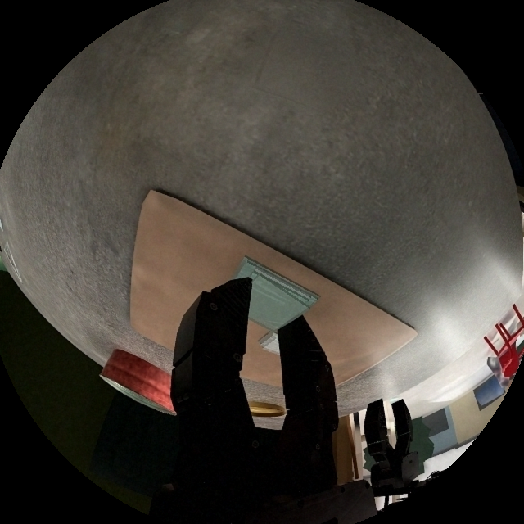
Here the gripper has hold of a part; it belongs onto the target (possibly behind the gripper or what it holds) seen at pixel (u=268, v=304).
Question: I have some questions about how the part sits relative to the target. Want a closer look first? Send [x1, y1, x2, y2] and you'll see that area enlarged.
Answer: [190, 220, 350, 380]
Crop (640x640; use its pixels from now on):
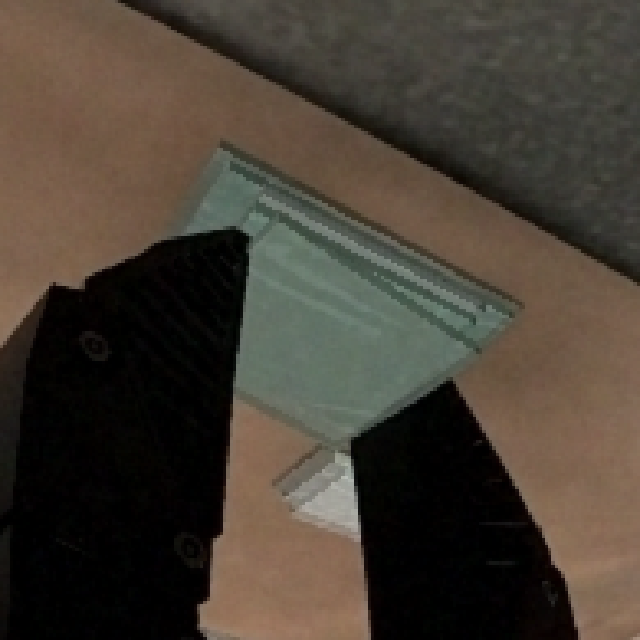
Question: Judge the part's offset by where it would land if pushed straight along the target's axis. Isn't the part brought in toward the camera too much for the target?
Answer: Yes
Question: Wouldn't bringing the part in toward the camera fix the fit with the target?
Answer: No
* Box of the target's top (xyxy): [158, 208, 479, 431]
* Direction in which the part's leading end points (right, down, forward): [0.10, -0.55, 0.83]
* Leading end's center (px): [313, 343]
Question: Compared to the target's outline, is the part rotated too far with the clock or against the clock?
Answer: with
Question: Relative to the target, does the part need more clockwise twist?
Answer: No.
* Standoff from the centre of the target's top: 8 mm
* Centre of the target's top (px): [314, 336]
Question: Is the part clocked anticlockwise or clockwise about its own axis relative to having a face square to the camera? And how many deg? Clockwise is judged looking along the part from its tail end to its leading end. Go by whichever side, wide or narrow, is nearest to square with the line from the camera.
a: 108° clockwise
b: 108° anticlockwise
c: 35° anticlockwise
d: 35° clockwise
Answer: d
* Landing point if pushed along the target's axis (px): [315, 315]
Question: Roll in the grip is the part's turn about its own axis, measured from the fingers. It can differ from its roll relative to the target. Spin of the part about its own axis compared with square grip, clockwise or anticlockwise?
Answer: Anticlockwise
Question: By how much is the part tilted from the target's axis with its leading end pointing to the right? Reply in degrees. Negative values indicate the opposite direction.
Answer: 0
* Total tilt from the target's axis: 0°
